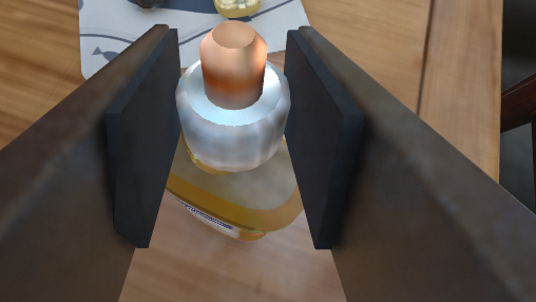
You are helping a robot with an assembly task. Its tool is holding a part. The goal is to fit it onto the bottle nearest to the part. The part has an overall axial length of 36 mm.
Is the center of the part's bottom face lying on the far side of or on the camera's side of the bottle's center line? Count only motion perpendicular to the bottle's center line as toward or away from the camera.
camera's side

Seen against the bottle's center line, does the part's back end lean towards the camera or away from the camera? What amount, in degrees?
12.2° away

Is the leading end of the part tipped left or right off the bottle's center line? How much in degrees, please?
1.0° left
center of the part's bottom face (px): [233, 127]
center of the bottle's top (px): [218, 127]
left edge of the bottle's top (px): [180, 130]
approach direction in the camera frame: [-0.02, 0.37, 0.93]
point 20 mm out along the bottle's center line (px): [214, 100]
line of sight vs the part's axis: 33.9°
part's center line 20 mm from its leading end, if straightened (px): [233, 97]
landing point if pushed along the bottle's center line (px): [233, 133]
